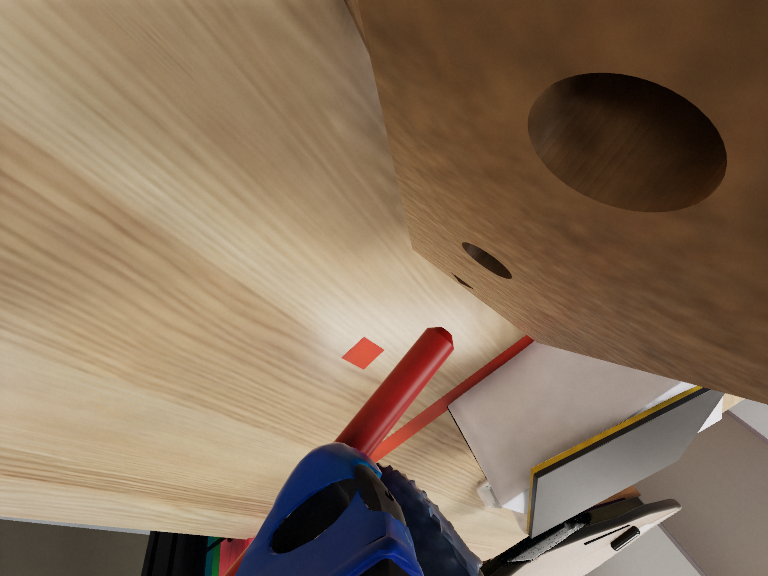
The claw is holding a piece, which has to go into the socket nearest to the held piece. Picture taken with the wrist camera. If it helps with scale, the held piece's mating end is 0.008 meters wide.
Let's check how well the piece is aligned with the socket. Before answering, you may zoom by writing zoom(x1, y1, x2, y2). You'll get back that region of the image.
zoom(340, 230, 590, 480)
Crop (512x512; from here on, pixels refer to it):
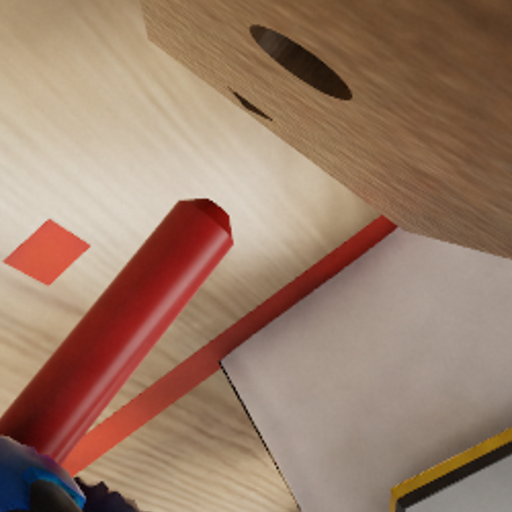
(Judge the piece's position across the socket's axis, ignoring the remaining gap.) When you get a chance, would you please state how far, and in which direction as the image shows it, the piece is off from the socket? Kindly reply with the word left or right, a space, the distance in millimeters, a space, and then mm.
right 2.7 mm
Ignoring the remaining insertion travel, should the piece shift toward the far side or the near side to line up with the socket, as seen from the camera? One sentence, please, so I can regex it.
It should shift toward the near side.
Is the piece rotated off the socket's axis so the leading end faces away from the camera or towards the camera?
away
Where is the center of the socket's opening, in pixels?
(299, 63)
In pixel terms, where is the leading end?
(216, 208)
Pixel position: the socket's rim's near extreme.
(307, 50)
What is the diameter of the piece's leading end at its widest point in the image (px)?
58 px
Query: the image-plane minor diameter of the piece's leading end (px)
13 px
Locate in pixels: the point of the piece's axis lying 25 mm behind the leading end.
(76, 383)
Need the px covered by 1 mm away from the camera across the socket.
2.1
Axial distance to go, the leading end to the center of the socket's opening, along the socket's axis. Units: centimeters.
1.79 cm
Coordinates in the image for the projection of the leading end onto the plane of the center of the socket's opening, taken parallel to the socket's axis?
(312, 86)
